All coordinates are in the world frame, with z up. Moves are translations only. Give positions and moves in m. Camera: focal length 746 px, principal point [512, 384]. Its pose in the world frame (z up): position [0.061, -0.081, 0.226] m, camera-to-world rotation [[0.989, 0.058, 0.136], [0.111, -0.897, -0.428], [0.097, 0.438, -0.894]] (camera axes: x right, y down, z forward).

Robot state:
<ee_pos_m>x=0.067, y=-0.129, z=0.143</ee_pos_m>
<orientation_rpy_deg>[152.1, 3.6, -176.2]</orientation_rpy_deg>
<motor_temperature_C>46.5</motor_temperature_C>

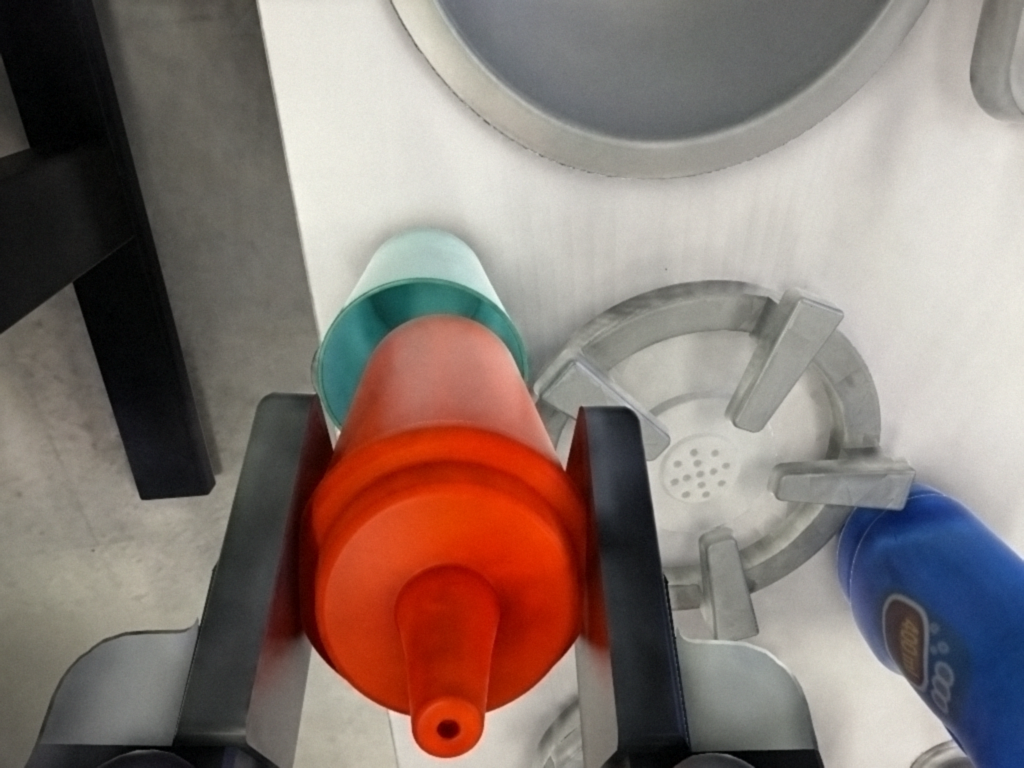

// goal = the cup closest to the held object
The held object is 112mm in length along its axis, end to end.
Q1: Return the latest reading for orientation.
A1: [152.1, 3.6, -176.2]
